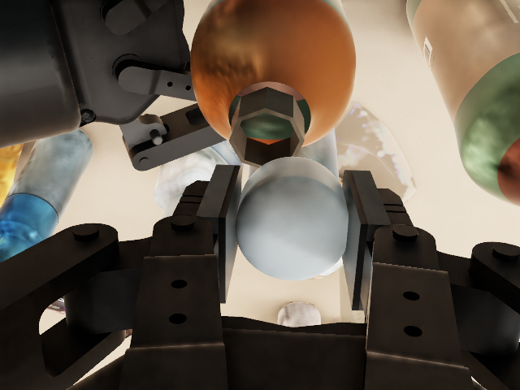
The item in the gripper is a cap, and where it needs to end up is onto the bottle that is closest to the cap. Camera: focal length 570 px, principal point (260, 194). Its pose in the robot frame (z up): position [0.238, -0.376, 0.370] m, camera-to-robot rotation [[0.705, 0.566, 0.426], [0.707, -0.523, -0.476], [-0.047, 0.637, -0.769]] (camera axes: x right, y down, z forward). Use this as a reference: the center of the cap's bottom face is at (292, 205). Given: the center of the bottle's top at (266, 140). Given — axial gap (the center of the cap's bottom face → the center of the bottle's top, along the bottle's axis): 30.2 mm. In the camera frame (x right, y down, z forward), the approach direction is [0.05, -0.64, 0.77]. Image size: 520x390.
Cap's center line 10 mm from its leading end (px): (292, 220)
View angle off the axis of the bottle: 34 degrees
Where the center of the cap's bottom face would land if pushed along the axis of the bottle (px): (292, 144)
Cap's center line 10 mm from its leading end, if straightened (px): (292, 229)
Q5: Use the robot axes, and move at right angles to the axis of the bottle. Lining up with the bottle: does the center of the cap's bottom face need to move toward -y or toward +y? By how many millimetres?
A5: 5.2 mm -y
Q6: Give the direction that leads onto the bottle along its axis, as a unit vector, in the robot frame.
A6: [0.00, 0.00, -1.00]
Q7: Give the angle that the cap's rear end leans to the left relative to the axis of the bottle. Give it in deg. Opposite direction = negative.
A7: 0
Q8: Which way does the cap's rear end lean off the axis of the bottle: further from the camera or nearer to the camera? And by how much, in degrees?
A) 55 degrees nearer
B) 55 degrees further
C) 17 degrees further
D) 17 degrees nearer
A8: D
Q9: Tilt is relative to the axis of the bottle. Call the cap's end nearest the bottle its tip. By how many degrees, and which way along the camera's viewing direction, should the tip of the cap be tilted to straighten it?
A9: 17° toward the camera
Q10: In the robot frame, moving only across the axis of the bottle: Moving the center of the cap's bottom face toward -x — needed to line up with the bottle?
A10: Yes
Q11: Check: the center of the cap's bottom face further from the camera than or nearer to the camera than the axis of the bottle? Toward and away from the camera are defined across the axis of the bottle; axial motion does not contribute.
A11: Further
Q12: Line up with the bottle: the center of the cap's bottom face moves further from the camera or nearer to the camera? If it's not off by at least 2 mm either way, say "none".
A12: none
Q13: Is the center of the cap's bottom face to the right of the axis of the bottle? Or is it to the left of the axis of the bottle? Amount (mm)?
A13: 8.5 mm right
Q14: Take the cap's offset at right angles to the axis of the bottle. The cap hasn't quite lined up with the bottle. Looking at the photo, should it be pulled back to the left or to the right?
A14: It should be pulled back to the left.
